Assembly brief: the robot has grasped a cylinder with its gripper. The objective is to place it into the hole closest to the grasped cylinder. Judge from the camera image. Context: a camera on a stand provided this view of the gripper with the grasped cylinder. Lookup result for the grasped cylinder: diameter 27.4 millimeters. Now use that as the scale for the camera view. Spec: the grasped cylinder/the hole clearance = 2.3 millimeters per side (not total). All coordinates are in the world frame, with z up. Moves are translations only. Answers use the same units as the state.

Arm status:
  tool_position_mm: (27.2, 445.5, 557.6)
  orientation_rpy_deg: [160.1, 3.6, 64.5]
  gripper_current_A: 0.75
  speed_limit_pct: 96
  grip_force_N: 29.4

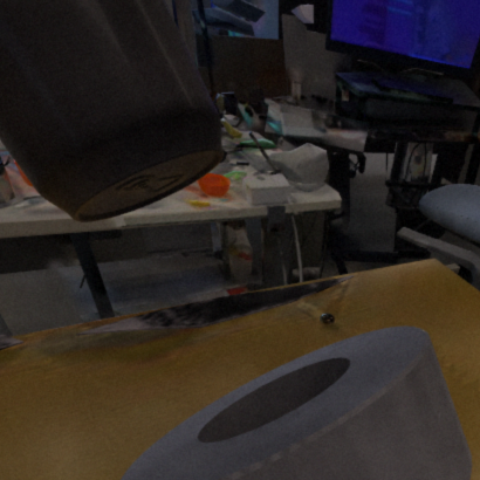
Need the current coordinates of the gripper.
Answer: (27.2, 445.5, 557.6)
